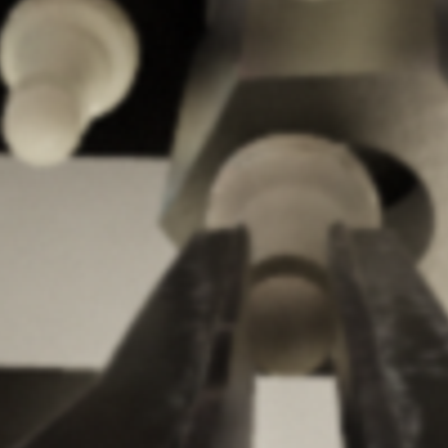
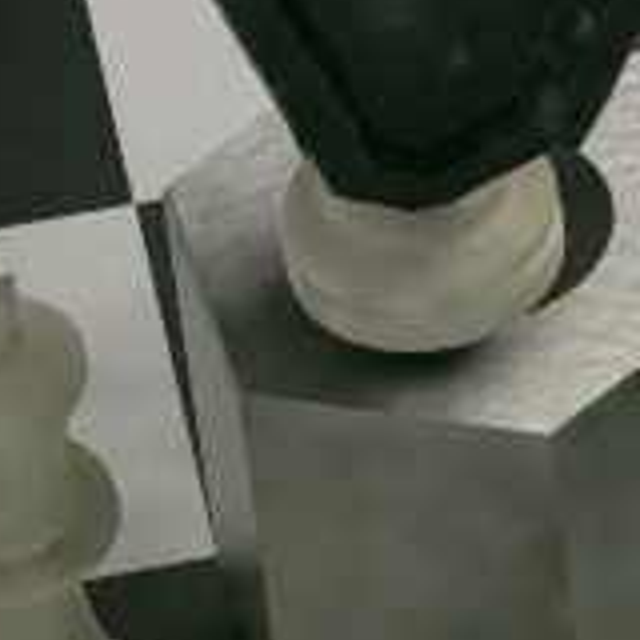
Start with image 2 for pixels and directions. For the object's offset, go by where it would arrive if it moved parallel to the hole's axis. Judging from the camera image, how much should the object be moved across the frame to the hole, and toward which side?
2.6 mm toward the right
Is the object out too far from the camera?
No
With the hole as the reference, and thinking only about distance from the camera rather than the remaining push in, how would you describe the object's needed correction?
Further from the camera
